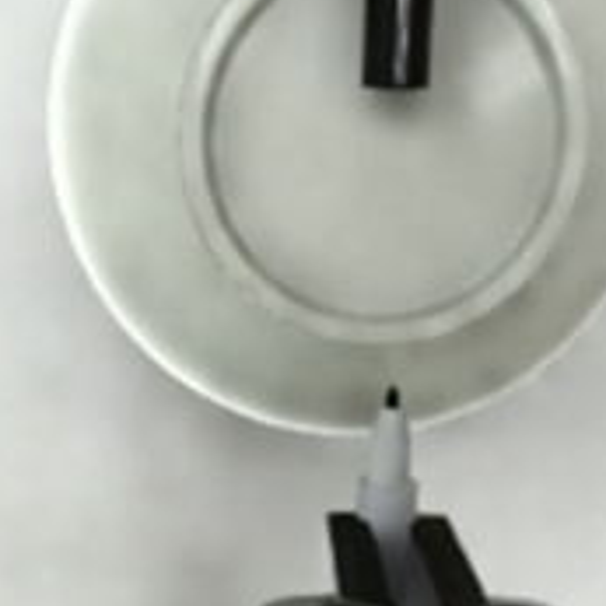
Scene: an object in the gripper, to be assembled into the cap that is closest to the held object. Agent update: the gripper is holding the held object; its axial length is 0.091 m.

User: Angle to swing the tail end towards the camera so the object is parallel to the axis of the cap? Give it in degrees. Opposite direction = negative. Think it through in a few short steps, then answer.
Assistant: If it were straight, the object would be seen about 104° from end-on
It's seen about 100° from end-on
Its tail end leans 104 - 100 = 4° towards the camera, so its leading end points away from the camera
Answer: -4
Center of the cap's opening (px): [394, 88]
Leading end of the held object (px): [393, 383]
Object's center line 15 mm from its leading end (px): [388, 474]
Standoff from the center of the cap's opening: 44.2 mm
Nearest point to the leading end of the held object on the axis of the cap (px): [380, 383]
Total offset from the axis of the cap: 2.0 mm
